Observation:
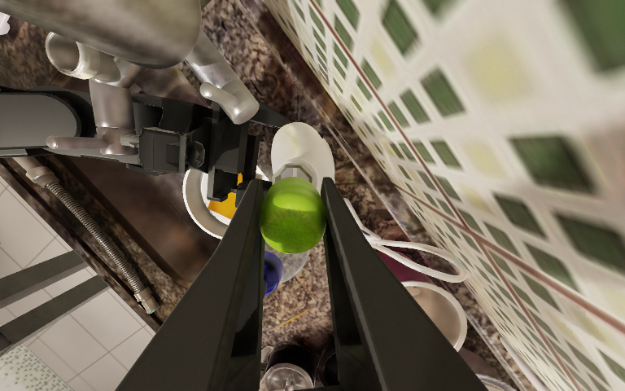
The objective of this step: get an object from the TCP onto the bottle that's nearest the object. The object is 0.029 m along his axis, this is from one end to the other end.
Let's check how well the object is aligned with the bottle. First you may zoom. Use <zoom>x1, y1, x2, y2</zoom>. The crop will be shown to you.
<zoom>260, 140, 380, 260</zoom>
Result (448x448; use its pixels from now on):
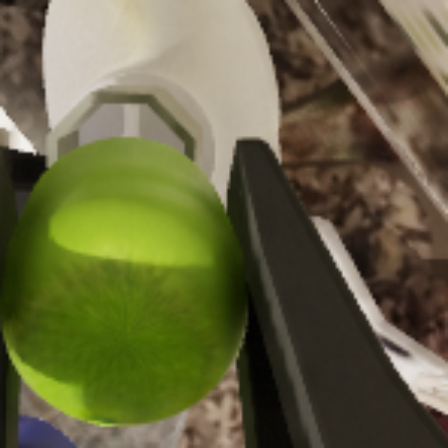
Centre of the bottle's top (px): (120, 168)
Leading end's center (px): (125, 237)
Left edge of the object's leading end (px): (20, 240)
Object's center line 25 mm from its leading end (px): (126, 321)
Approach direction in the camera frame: [0.10, -0.22, 0.97]
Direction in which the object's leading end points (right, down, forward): [-0.09, -0.29, 0.95]
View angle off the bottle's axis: 14.8°
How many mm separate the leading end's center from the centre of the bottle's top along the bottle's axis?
Hard to tell from nearly end-on: roughly 0 to 9 mm. A look from the side would settle it.
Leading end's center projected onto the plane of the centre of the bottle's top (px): (131, 227)
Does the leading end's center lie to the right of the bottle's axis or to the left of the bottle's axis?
Right
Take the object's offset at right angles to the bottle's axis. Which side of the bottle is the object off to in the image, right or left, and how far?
Right, 1.4 mm
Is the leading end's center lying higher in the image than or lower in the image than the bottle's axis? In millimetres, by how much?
Lower, 8.0 mm
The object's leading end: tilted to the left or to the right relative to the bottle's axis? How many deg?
Left, 10.6°
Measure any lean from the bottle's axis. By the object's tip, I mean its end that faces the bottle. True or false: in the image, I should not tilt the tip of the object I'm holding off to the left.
True
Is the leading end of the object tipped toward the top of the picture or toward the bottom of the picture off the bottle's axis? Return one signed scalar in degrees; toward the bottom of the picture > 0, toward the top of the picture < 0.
-4.3
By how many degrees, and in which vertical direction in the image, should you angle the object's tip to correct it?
4.3° down
